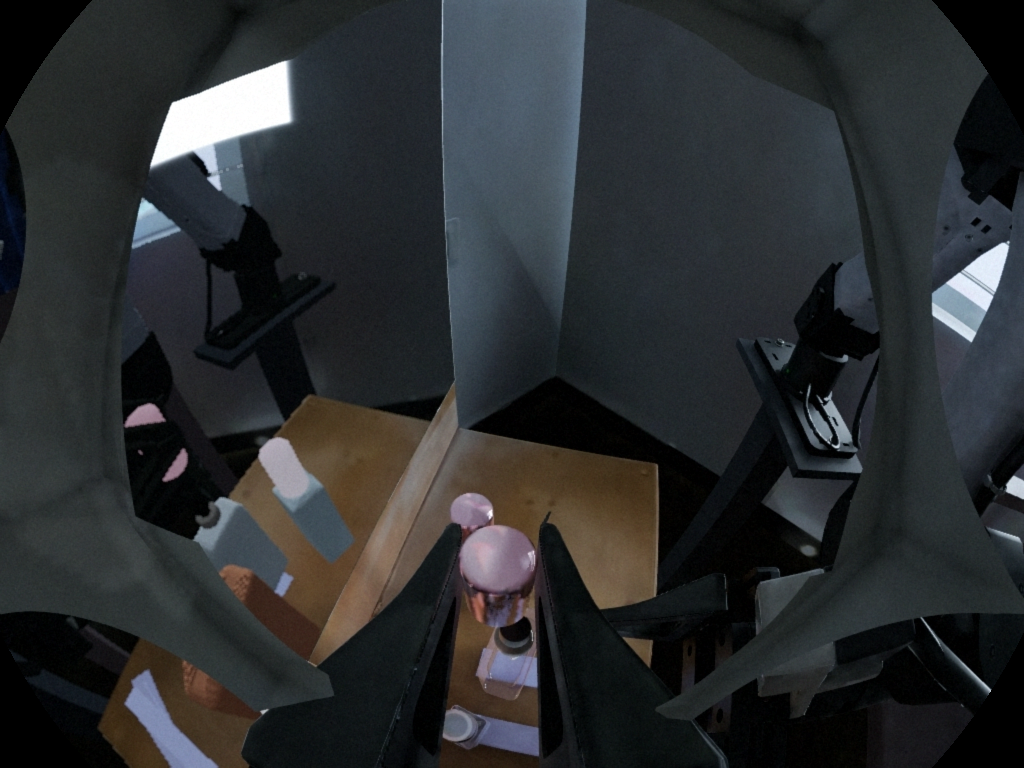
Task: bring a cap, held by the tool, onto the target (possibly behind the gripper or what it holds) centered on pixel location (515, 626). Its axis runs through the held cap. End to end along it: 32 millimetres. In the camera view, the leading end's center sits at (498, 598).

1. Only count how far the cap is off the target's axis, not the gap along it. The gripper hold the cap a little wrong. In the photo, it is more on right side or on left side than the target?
Left side
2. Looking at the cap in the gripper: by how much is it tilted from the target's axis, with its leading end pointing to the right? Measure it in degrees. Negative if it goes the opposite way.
0
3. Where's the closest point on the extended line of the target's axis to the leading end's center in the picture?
(518, 604)
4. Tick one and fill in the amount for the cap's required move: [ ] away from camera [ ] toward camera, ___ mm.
Toward camera, 1.7 mm
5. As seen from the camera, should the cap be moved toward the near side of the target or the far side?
near
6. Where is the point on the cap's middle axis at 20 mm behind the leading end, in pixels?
(498, 573)
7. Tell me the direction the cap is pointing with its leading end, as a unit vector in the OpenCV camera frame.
[-0.03, 0.77, 0.63]
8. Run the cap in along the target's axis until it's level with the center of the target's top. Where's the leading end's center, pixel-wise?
(498, 621)
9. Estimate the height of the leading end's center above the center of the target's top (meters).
0.0262
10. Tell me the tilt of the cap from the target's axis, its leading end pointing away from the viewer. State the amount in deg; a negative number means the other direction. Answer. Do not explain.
0
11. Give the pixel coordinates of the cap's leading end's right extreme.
(530, 599)
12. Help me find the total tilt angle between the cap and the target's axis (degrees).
0
